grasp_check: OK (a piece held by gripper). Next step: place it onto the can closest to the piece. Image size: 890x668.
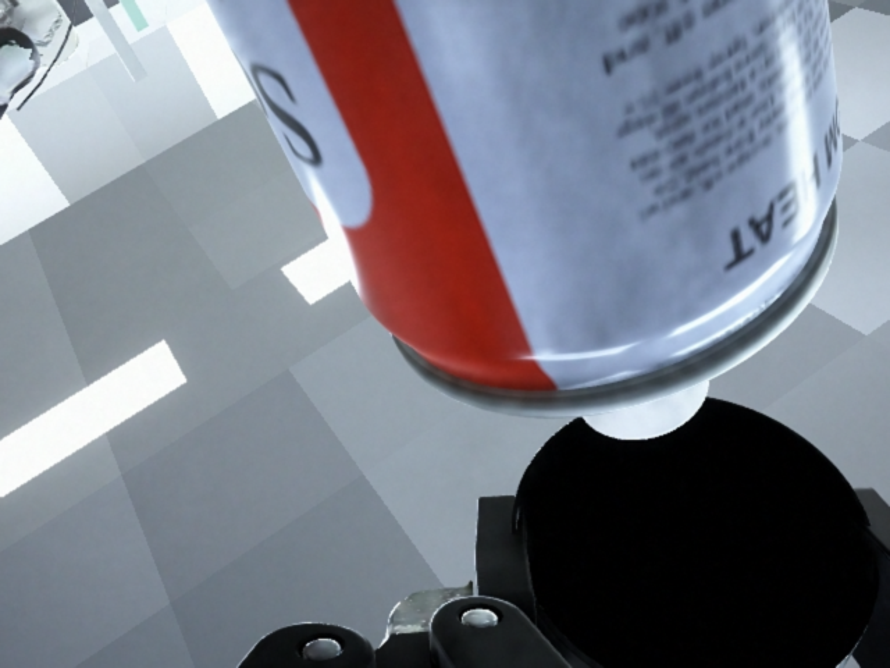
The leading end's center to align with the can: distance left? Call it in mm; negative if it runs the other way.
1
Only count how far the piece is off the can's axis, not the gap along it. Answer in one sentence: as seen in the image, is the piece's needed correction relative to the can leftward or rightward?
Its needed correction is leftward.
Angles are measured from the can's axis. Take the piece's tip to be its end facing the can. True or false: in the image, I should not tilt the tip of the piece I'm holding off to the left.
False
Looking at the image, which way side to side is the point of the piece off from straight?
Right
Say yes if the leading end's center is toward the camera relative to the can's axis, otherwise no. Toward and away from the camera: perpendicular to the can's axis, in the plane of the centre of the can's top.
no
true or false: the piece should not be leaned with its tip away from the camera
false
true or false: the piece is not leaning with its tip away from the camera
true
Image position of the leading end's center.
(690, 530)
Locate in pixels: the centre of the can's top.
(643, 393)
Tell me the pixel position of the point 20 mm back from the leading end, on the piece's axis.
(674, 597)
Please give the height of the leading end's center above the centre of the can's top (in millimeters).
31 mm
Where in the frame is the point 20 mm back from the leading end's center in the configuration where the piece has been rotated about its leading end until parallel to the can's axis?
(713, 605)
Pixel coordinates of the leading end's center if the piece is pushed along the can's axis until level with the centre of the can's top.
(646, 383)
